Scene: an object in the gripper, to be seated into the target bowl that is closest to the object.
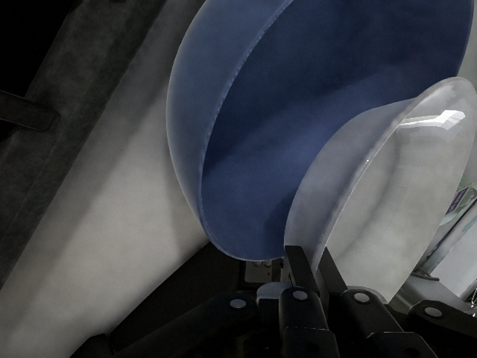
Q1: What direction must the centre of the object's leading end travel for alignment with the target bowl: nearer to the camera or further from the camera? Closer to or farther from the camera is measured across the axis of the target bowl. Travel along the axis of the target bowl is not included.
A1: Nearer

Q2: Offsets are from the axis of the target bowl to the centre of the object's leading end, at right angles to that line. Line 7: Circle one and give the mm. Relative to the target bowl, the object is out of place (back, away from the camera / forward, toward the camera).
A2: Back, away from the camera, 15 mm

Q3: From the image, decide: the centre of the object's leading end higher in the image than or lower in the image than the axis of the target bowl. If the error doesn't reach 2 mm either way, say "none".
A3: Lower

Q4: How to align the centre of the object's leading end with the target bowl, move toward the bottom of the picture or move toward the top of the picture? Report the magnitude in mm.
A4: 28 mm up

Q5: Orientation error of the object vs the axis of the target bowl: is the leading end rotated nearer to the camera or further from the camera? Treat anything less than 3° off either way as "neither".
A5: neither

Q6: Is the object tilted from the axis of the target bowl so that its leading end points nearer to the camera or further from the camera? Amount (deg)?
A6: 1° nearer

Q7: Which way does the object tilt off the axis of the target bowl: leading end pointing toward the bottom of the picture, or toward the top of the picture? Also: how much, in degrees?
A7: 10° down
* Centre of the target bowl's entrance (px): [347, 128]
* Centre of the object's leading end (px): [340, 194]
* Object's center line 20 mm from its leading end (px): [375, 212]
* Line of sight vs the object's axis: 66°
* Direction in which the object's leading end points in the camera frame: [-0.68, -0.42, 0.60]
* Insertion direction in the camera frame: [-0.58, -0.56, 0.59]
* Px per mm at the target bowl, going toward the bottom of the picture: 2.1
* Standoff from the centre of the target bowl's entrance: 12 mm
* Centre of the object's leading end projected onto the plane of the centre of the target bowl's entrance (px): [324, 181]
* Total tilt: 10°
